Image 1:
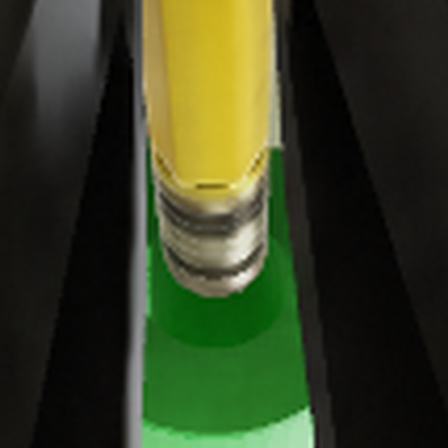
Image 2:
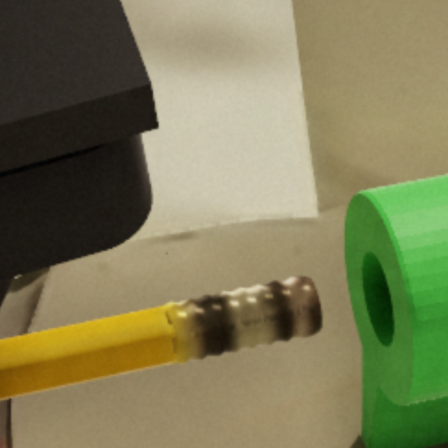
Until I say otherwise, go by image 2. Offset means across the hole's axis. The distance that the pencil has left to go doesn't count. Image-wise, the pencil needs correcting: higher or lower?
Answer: Lower
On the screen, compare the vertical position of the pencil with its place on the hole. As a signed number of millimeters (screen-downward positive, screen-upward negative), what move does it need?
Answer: +1 mm
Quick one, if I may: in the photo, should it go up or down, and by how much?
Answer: Down, 1 mm
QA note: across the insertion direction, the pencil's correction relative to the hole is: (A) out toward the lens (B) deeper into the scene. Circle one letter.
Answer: B
